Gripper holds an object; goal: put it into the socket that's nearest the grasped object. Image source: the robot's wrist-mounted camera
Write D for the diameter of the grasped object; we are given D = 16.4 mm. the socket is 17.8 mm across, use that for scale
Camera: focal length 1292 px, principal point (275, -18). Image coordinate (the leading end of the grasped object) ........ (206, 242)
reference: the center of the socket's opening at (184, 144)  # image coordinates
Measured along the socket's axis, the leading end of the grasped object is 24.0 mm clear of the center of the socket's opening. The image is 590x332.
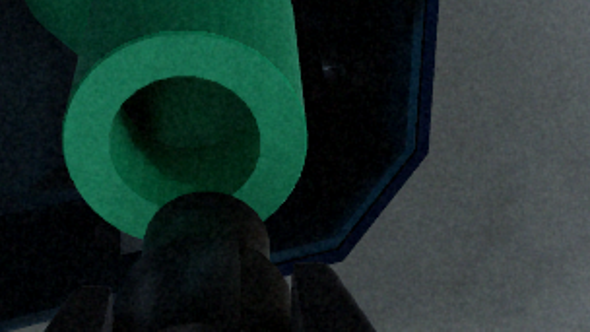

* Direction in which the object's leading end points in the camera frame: [-0.03, -0.37, 0.93]

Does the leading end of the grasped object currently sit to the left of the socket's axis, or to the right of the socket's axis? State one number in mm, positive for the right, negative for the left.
2.8
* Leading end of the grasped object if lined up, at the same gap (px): (177, 262)
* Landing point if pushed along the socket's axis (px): (209, 126)
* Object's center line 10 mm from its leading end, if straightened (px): (204, 303)

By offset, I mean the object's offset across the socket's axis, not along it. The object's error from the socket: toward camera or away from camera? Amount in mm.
Toward camera, 2.5 mm.

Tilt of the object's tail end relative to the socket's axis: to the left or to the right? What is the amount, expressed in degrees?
0 degrees
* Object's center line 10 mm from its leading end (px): (204, 302)
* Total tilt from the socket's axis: 1 degree
